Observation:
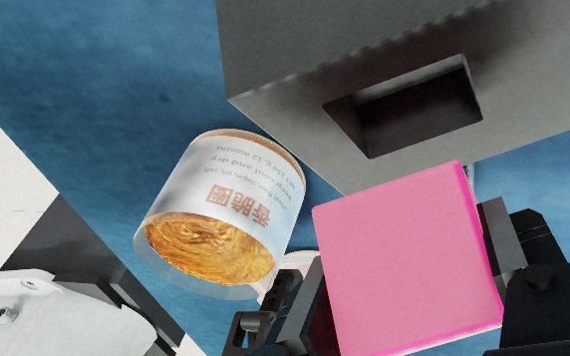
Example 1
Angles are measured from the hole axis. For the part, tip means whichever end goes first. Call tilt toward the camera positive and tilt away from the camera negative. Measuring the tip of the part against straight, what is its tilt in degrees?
+4.3°
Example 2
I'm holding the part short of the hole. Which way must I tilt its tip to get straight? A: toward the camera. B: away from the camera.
B
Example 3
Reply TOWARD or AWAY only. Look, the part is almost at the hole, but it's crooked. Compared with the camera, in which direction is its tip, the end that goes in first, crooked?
TOWARD
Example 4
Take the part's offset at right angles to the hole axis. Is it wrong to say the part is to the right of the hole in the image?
Yes
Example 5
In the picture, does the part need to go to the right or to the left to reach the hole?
It needs to go to the right.
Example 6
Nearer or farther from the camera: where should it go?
farther
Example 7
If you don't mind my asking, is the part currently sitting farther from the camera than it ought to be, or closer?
closer
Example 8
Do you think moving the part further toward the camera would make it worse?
Yes
